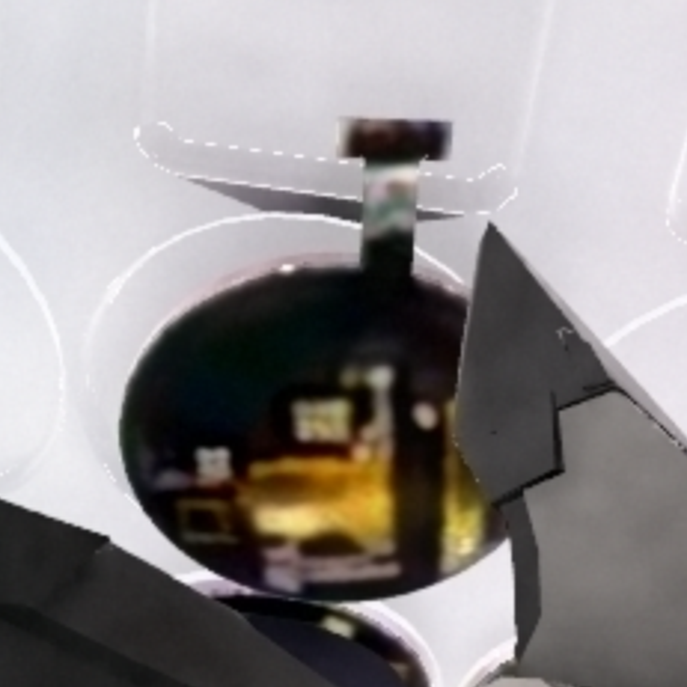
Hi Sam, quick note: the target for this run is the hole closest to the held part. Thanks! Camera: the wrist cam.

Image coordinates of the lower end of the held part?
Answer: [337, 440]

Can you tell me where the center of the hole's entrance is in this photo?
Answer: [295, 421]

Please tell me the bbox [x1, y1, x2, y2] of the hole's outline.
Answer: [79, 221, 520, 571]

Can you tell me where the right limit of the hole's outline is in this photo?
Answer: [517, 448]

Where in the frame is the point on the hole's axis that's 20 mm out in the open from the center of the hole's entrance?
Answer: [274, 554]

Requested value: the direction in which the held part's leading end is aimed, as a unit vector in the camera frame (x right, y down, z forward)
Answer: [-0.07, -0.44, 0.89]

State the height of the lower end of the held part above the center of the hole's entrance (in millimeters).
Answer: 3.2 mm

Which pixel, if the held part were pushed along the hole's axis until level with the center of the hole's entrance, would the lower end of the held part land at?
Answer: [339, 422]

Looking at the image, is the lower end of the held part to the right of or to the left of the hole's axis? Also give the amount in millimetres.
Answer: right, 4.7 mm

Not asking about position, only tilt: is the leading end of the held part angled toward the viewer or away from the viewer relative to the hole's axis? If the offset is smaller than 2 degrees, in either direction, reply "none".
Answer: none

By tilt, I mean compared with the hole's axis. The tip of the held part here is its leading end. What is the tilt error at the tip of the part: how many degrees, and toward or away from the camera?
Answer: 1.5° away from the camera

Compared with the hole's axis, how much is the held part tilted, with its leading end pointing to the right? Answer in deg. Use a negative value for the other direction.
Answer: -3.9

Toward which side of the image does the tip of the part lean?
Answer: Left
